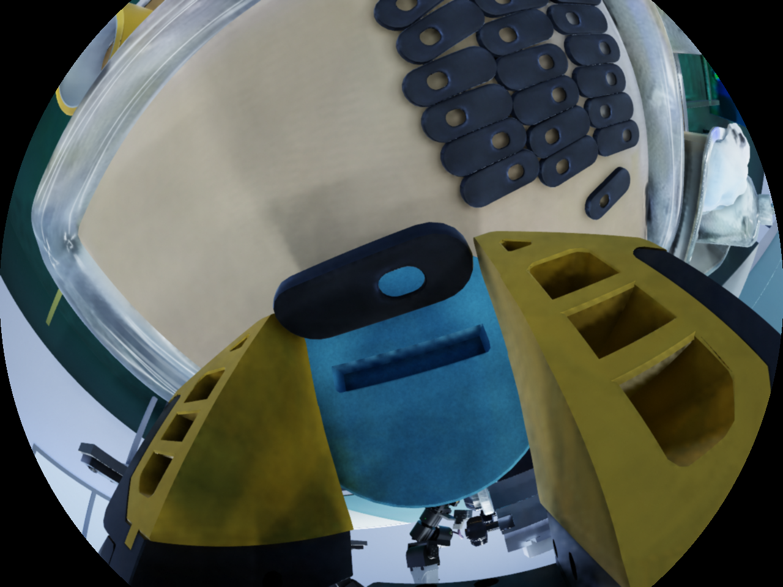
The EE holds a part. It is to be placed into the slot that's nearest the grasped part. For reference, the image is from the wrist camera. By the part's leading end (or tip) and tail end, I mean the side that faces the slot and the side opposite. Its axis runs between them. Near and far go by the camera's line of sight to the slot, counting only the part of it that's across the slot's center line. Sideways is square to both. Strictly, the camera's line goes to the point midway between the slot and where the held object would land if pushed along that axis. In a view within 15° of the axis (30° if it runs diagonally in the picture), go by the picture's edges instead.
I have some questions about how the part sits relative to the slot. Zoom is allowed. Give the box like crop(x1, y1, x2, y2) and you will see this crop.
crop(290, 150, 570, 430)
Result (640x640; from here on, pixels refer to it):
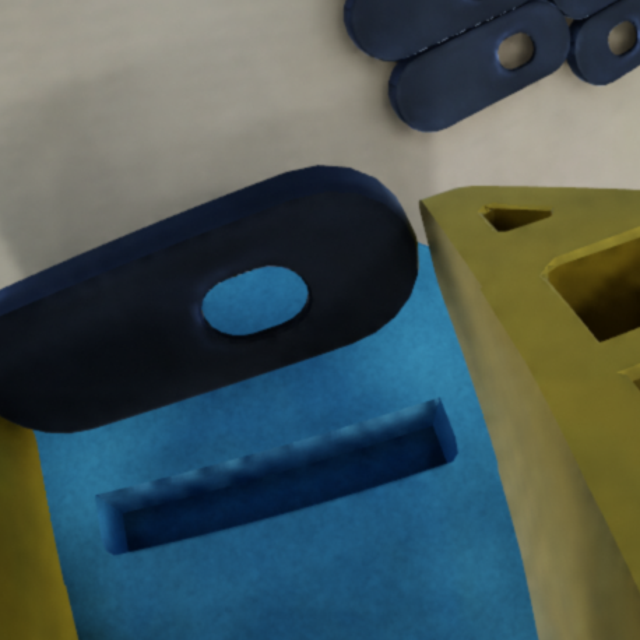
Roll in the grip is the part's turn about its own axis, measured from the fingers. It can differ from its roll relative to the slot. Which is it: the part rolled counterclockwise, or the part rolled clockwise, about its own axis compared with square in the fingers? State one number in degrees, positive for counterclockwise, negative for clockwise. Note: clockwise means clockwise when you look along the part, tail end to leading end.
1
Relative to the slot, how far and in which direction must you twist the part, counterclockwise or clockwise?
Twist it 3° counterclockwise.
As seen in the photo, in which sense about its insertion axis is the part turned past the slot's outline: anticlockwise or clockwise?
clockwise
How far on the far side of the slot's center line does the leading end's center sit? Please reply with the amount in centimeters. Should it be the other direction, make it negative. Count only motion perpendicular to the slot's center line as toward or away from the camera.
0.5
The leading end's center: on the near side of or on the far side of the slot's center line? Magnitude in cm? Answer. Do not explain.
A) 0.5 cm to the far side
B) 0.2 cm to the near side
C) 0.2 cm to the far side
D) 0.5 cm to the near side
A
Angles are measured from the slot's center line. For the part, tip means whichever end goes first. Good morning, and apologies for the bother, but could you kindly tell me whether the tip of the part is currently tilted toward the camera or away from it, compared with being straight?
Toward
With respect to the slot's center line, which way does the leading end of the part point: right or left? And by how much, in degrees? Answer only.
right, 4°
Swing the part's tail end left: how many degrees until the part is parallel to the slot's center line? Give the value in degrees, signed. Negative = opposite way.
-4
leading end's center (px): (215, 380)
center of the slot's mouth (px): (273, 481)
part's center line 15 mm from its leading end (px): (154, 284)
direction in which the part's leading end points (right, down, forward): [0.37, 0.67, 0.65]
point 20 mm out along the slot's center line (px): (249, 435)
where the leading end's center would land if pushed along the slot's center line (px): (256, 458)
